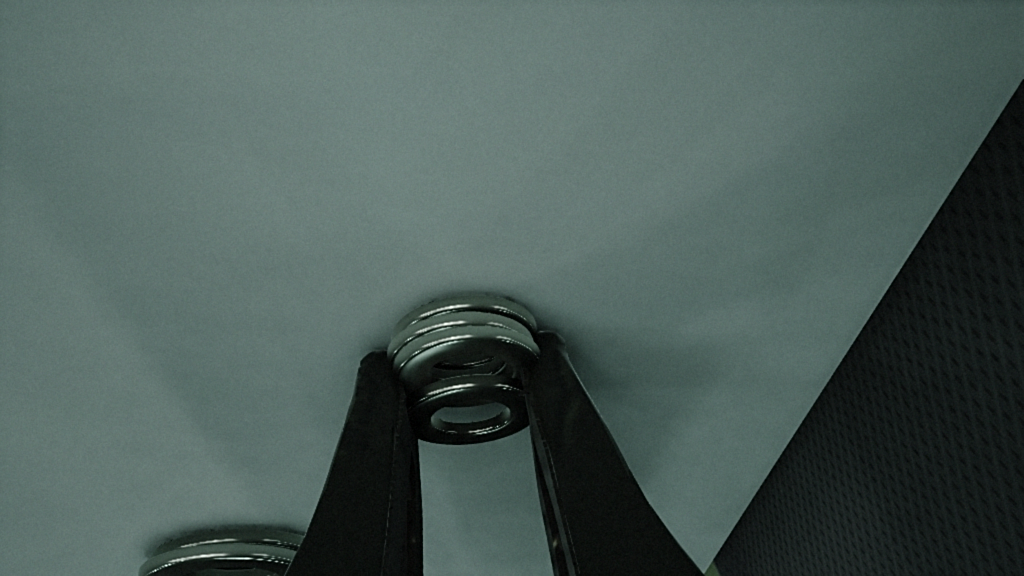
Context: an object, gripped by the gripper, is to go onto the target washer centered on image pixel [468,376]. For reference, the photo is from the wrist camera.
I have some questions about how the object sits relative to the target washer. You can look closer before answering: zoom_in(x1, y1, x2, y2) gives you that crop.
zoom_in(320, 250, 610, 540)
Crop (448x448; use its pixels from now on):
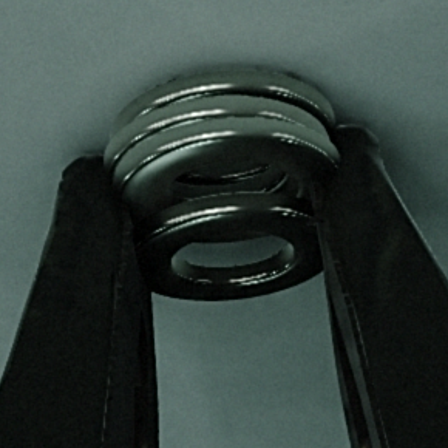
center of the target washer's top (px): (229, 195)
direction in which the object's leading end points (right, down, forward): [-0.11, -0.84, 0.53]
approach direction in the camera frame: [-0.11, -0.83, 0.55]

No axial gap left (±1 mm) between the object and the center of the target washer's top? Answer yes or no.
yes
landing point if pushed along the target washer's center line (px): (230, 237)

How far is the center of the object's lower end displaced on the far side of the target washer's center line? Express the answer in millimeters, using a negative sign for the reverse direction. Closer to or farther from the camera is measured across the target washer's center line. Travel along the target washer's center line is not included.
+8

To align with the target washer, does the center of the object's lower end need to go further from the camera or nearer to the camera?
nearer

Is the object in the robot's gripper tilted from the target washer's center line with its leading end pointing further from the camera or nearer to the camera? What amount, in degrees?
1° nearer
